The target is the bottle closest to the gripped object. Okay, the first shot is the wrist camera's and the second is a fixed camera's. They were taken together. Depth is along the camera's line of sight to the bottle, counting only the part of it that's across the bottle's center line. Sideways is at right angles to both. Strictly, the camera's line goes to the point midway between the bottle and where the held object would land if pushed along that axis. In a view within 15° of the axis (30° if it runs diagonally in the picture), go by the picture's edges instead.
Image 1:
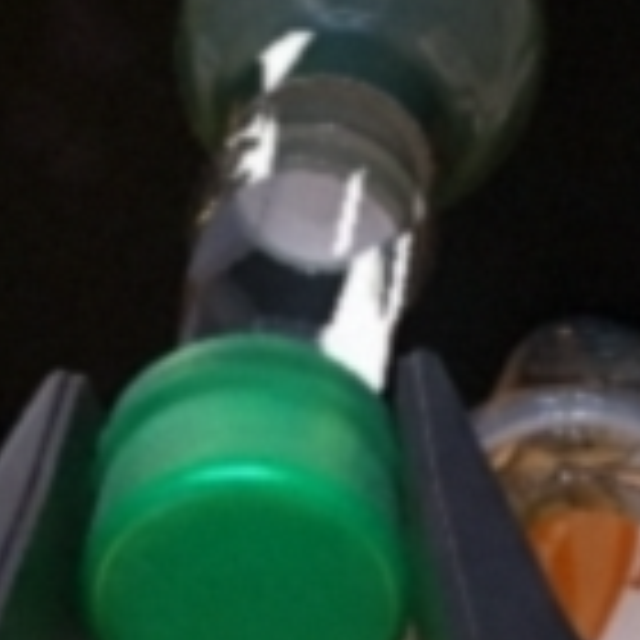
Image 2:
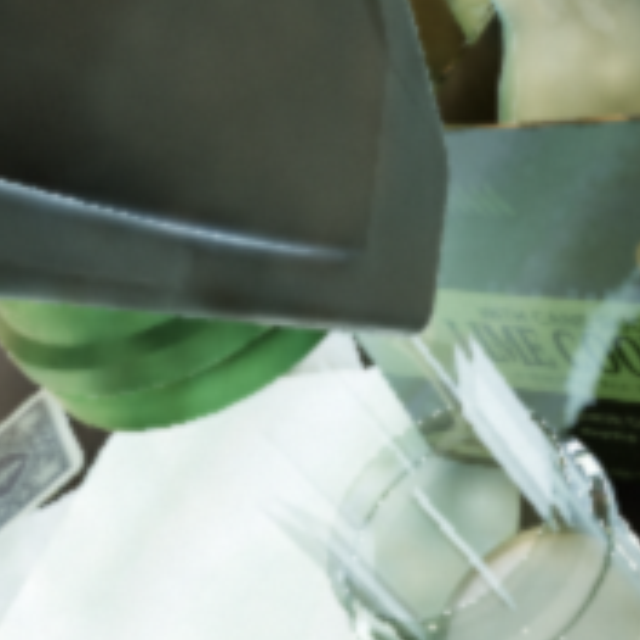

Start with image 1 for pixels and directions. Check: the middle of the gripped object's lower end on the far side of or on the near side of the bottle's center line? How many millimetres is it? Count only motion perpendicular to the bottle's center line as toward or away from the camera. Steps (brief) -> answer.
Image 1: leading end at (250, 467), bottle at (284, 333)
Image 2: leading end at (208, 293), bottle at (362, 420)
Let g be the gap along the axis, d the offset away from image 1's camera, and s the offset to the right in image 1
s ≈ 0.0 mm
In image 1 it looks 11.7 mm out along the axis: 0.54 g + 0.84 d = 11.7
In image 2 it looks 13.7 mm out along the axis: 0.79 g - 0.15 d - 0.59 s = 13.7
Solving: g = 17.8 mm, d = 2.5 mm
=> Far side, 2.5 mm
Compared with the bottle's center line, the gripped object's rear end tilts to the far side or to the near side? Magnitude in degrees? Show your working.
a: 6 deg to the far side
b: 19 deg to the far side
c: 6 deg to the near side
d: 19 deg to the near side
Leading end at (250, 467)
10 mm back along its center line: (247, 535)
If it were straight, that would be at (231, 543)
The difference has a component of 10.8 px to the near side
At about 9.44 px/mm, that's 10.8 / 9.44 = 1.1 mm
Its rear end leans asin(1.1 / 10) = 6° that way, so its leading end points to the far side
=> c
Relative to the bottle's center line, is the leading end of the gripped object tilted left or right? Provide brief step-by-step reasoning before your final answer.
Leading end at (250, 467)
10 mm back along its center line: (247, 535)
If it were straight, that would be at (231, 543)
The difference has a component of 13.7 px right
At about 12.62 px/mm, that's 13.7 / 12.62 = 1.1 mm
Its rear end leans asin(1.1 / 10) = 6° that way, so its leading end points left
=> Left
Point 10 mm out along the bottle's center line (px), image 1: (269, 393)
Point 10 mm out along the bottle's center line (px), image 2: (291, 339)
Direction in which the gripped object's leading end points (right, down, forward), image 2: [0.40, 0.67, 0.63]
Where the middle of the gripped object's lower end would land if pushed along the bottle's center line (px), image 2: (343, 443)
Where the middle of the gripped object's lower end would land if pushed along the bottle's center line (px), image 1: (280, 353)
